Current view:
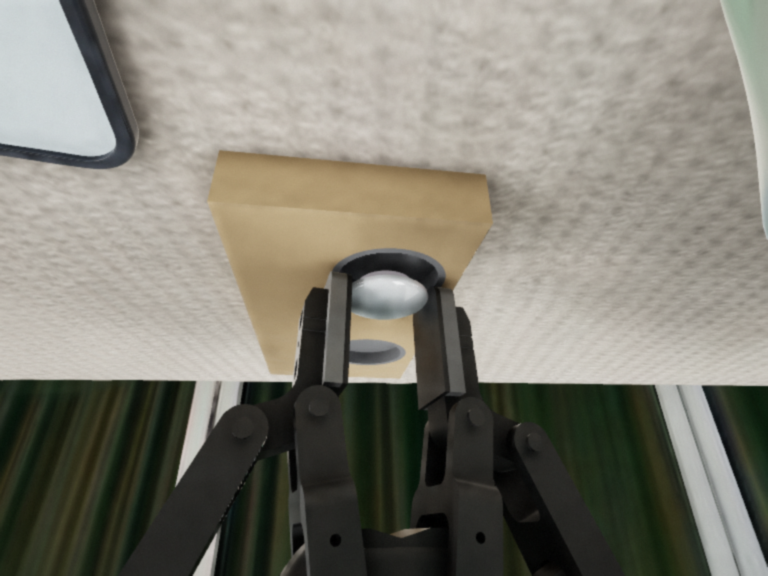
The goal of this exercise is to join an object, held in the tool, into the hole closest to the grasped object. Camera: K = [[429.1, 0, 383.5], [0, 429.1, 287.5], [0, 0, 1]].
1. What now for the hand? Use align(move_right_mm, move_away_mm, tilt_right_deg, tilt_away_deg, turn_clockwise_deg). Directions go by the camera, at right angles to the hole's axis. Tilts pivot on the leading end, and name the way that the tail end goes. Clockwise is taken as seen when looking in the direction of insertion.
align(1.2, -3.2, -1, 2, 0)
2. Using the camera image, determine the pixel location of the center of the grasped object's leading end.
[384, 284]
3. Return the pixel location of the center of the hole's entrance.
[388, 279]
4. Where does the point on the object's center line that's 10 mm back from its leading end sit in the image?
[385, 310]
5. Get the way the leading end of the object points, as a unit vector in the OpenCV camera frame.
[-0.02, -0.87, 0.49]
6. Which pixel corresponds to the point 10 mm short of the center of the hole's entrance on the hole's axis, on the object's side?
[388, 305]
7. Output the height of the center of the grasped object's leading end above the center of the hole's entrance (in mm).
0 mm
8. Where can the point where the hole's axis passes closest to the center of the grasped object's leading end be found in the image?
[388, 280]
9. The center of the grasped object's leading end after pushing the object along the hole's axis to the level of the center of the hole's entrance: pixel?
[384, 283]
